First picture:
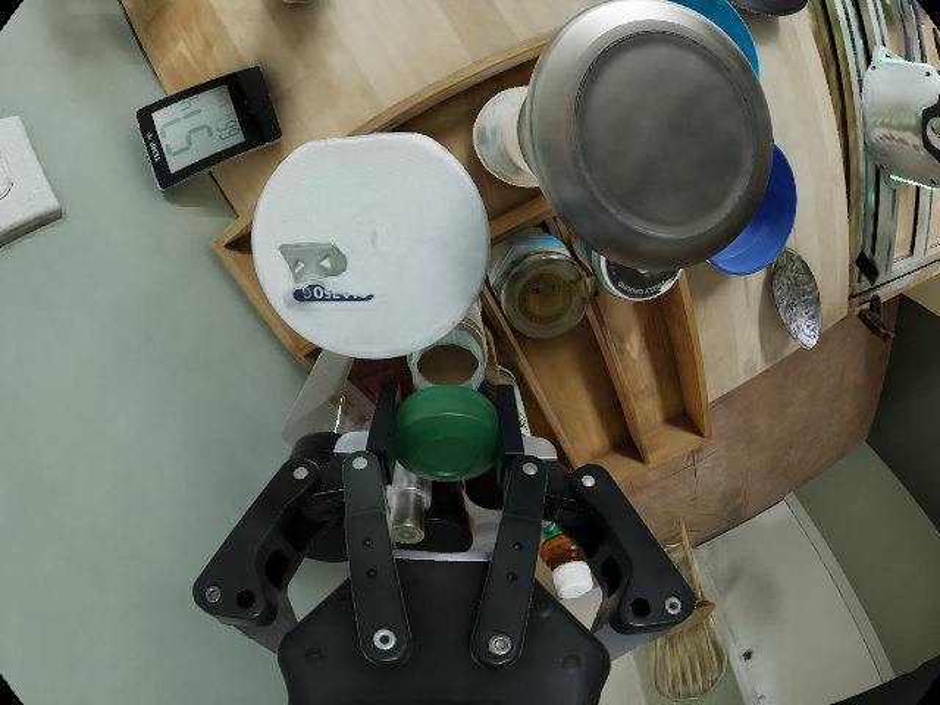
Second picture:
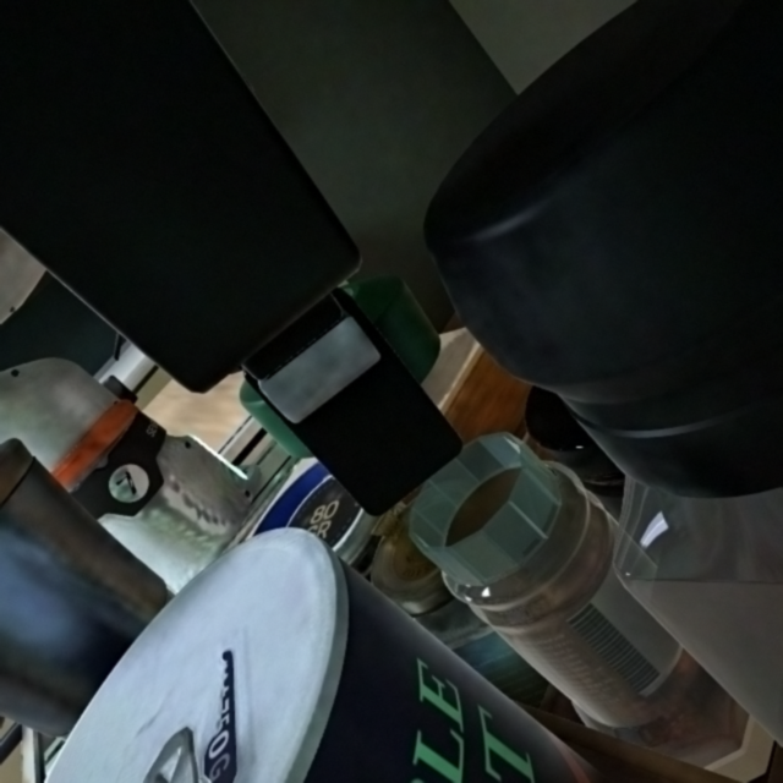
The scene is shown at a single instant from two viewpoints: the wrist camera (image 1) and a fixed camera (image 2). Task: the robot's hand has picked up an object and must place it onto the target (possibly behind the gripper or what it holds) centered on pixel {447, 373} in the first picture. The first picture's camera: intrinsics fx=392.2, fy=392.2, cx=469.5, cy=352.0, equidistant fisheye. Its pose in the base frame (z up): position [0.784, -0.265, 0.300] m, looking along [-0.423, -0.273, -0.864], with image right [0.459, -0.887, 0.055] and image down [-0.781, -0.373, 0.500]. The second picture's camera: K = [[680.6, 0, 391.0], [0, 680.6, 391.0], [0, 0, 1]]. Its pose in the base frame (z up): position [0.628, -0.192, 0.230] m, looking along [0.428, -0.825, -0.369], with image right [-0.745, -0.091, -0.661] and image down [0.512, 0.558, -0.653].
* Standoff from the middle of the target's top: 35.0 mm
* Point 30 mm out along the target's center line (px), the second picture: (377, 405)
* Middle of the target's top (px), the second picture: (464, 489)
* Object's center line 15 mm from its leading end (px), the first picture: (447, 451)
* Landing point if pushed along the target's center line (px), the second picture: (464, 490)
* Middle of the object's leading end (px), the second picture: (361, 391)
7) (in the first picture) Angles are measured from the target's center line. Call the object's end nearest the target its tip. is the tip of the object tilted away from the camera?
no
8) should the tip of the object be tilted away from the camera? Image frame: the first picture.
yes
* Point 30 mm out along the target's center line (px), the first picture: (448, 414)
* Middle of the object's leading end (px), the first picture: (447, 421)
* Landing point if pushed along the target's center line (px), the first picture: (446, 373)
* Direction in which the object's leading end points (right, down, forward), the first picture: [-0.05, -0.61, 0.79]
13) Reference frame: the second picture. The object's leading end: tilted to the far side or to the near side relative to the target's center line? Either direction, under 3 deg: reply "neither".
neither
